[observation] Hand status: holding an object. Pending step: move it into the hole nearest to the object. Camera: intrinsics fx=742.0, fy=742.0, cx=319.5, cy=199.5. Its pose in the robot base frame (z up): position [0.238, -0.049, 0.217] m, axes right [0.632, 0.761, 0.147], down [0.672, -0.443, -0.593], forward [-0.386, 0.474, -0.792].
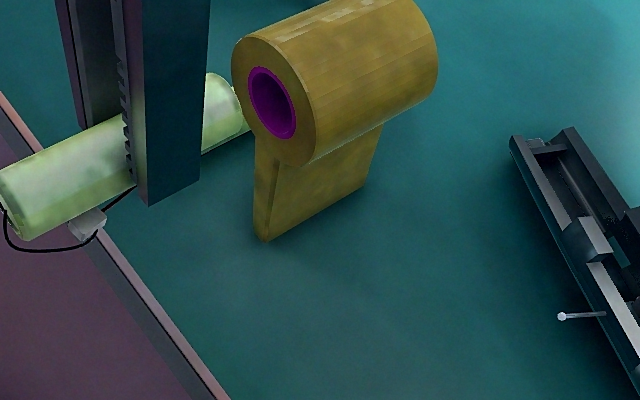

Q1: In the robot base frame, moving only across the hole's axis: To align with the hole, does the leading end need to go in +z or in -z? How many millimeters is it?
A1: -z, 3.7 mm

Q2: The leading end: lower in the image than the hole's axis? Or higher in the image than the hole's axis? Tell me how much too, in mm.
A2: Higher, 4.8 mm

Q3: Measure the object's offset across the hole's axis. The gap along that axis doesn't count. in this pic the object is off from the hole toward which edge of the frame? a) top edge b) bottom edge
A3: a

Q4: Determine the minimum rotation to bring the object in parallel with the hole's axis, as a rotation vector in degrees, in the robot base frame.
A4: [-2, 0, 0]

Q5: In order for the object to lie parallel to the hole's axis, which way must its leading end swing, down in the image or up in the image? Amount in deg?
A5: Down, 1°

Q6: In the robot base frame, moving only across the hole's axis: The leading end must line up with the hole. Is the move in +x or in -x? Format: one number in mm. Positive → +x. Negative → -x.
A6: 3.3

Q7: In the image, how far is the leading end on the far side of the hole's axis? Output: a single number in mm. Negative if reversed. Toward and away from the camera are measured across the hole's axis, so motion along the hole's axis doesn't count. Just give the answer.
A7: -1.0

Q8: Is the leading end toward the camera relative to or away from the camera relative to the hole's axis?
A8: Toward

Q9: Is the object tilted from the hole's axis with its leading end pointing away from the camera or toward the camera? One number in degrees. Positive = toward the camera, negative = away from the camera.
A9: 1

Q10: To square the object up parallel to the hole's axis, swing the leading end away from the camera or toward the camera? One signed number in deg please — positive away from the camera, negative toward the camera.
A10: 1
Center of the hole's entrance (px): (271, 103)
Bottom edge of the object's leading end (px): (241, 130)
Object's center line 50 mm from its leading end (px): (13, 206)
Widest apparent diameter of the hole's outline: 66 px
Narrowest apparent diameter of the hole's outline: 31 px
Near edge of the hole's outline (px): (286, 97)
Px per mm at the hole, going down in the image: 4.4
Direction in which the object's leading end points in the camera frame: [0.76, -0.46, 0.45]
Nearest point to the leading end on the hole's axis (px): (234, 121)
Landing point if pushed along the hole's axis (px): (264, 83)
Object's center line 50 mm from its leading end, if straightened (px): (11, 200)
